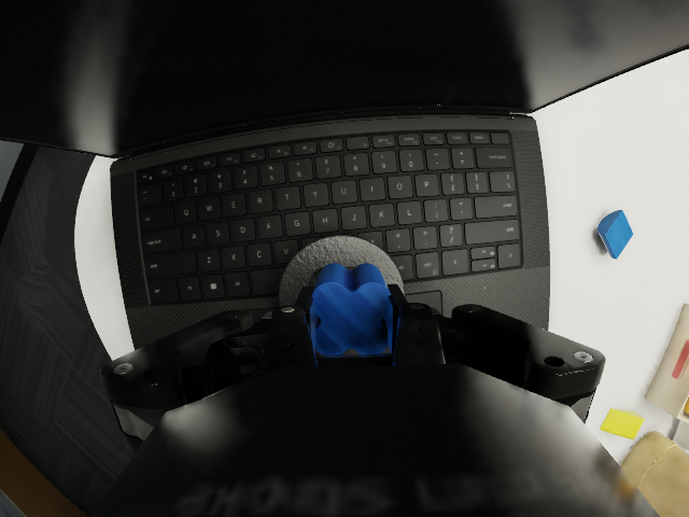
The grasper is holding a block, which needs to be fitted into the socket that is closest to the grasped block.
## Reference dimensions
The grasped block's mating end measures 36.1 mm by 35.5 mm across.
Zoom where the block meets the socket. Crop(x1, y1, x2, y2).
crop(270, 200, 450, 380)
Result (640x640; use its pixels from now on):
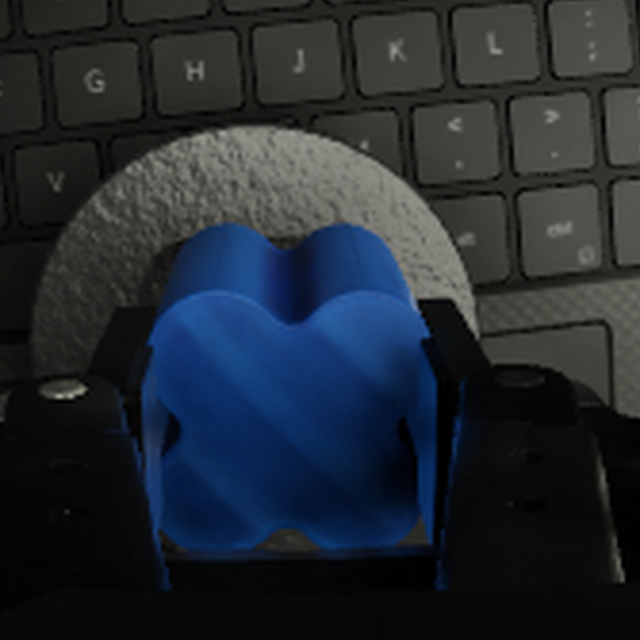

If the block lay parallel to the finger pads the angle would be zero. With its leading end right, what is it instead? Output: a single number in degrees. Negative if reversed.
0

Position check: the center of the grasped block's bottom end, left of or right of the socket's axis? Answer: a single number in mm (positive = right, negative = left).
4.4

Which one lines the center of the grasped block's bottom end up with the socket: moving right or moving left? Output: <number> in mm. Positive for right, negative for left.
-4.4

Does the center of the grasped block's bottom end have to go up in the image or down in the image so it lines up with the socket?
Down

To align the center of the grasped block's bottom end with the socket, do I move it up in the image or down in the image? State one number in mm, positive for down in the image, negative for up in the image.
6.7

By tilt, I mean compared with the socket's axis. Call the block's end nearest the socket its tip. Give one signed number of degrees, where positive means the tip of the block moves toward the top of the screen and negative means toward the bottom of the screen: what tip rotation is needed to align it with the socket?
-5

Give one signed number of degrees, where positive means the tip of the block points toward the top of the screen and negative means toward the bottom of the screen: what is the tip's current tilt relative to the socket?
5

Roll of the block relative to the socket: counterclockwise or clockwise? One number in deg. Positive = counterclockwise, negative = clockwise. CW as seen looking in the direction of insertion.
-1

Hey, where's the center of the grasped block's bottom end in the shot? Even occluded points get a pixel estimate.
[284, 334]

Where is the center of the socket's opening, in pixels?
[255, 353]

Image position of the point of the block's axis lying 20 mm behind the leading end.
[287, 374]

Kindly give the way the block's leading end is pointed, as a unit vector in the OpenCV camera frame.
[0.00, -0.18, 0.98]

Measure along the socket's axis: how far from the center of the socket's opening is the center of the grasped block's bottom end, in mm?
Hard to tell from nearly end-on: roughly 1 to 22 mm. A look from the side would settle it.

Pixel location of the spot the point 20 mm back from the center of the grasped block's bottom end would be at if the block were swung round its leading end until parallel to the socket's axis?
[289, 363]

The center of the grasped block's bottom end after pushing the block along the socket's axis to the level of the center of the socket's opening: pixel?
[281, 315]

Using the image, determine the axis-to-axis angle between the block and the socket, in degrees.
5
